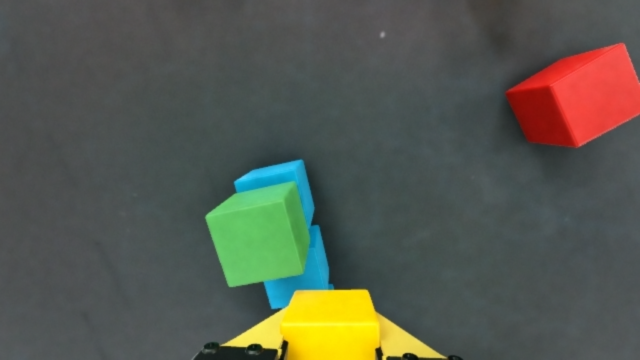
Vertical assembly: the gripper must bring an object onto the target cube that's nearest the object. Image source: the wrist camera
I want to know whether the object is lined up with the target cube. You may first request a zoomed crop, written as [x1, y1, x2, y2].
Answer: [170, 80, 450, 360]
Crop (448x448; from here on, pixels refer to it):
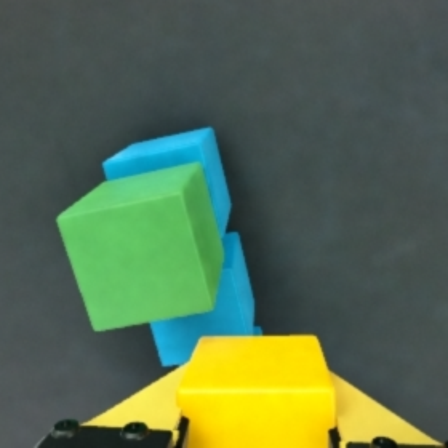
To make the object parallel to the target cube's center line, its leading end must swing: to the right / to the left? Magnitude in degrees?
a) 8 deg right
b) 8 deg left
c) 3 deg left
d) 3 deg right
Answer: c
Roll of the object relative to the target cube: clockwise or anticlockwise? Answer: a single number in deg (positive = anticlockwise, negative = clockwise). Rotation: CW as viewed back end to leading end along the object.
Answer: -10
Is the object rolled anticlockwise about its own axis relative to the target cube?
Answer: no
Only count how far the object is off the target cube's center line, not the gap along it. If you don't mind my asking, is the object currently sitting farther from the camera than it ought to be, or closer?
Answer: farther
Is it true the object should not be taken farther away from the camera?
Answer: Yes
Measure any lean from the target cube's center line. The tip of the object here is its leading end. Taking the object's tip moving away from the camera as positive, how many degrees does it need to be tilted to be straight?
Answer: -16°
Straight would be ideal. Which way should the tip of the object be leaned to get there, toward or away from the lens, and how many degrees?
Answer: Toward the lens, 16°
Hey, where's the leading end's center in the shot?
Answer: (259, 395)
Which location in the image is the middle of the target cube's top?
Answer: (195, 319)
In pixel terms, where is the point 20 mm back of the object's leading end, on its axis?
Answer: (258, 442)
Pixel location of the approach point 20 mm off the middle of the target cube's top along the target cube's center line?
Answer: (184, 363)
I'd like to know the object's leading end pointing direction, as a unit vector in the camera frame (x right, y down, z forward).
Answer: [0.06, 0.07, 1.00]
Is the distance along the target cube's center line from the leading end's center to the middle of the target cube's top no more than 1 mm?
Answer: no
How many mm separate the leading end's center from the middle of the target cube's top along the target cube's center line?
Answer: 25.6 mm
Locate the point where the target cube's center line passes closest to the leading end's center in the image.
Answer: (180, 378)
